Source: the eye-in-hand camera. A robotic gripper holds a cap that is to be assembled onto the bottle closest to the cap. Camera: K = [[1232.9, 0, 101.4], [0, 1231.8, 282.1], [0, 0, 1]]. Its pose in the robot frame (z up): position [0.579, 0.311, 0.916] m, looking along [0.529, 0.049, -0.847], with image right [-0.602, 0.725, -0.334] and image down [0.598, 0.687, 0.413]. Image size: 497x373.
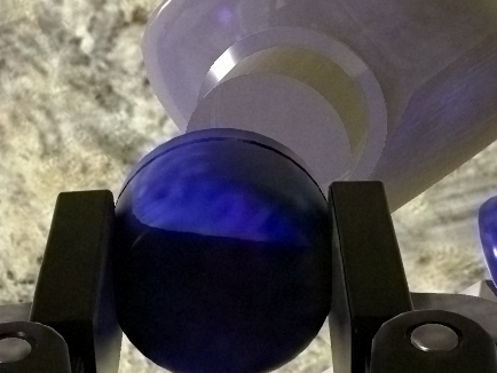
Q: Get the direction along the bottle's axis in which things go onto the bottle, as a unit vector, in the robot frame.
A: [0.00, 0.00, -1.00]
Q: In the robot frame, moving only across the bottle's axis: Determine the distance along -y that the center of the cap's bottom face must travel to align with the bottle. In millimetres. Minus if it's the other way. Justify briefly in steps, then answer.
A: Move right ≈ 1.9 mm, along [-0.64, 0.77, 0.00]
Move toward the bottom of the picture ≈ -4.4 mm, along [0.77, 0.64, 0.00]
y: 1.9 × 0.77 + -4.4 × 0.64 = -1.4 mm
So: 1.4
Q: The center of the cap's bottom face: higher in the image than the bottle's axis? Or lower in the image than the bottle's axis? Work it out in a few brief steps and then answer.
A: Leading end at (220, 227), bottle at (265, 155)
Gap along the axis ≈ 19.0 mm
Pushed straight on, it lands at (251, 181)
Its miss has a component of 26.9 px toward the bottom of the picture
Scale that way ≈ 6.12 px/mm
Offset = 26.9 / 6.12 = 4.4 mm
So: lower
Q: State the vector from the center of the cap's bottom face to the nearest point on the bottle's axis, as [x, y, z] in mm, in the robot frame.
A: [-4.6, -1.4, 0.0]
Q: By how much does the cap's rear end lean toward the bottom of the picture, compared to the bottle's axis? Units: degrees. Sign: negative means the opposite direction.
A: 5
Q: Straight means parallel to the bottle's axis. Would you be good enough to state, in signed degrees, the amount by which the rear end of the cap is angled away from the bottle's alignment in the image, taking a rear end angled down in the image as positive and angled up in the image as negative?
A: +5°
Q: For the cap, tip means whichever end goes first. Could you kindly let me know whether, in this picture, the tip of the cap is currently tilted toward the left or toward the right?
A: The tip is tilted toward the left.
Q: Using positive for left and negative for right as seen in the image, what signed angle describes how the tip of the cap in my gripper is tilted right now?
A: 14°
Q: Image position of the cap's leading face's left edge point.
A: (112, 225)
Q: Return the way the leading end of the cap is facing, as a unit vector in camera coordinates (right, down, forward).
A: [0.09, -0.51, 0.86]
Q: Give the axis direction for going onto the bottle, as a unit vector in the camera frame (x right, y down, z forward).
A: [0.33, -0.41, 0.85]
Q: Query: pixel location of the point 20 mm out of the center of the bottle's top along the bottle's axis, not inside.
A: (233, 202)
